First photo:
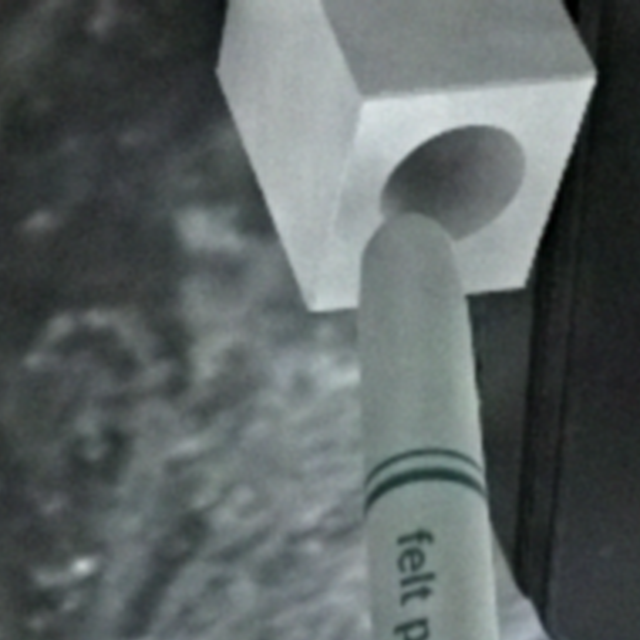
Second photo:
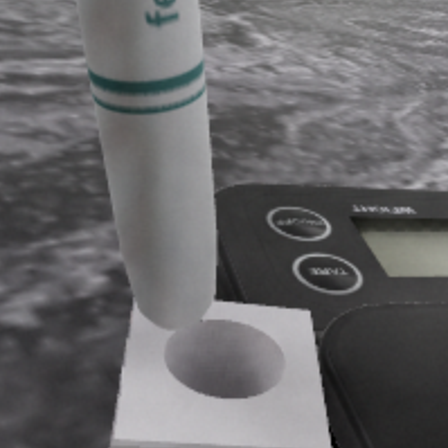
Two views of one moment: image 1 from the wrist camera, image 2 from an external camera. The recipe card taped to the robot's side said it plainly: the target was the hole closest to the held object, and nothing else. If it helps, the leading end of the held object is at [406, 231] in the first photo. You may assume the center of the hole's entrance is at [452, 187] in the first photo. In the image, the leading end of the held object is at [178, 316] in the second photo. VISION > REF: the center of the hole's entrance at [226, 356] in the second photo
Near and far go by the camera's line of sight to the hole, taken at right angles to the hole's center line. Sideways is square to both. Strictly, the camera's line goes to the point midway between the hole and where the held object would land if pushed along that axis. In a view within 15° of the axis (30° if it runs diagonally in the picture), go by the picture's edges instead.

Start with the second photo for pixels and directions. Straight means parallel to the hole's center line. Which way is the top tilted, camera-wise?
Toward the camera.
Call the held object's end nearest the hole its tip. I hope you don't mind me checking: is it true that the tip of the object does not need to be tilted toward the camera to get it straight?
No
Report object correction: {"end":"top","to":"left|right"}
{"end":"top","to":"right"}
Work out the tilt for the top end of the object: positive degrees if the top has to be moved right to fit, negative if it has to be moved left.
+13°
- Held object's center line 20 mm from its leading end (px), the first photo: [418, 399]
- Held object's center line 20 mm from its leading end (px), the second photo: [160, 171]
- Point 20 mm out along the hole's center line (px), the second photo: [257, 217]
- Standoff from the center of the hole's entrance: 5 mm
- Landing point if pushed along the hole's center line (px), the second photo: [171, 351]
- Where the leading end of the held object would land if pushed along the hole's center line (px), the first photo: [390, 193]
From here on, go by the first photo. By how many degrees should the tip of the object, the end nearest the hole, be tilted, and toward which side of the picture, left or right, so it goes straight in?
14° to the left
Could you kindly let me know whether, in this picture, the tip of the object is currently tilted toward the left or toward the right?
The tip is tilted toward the right.
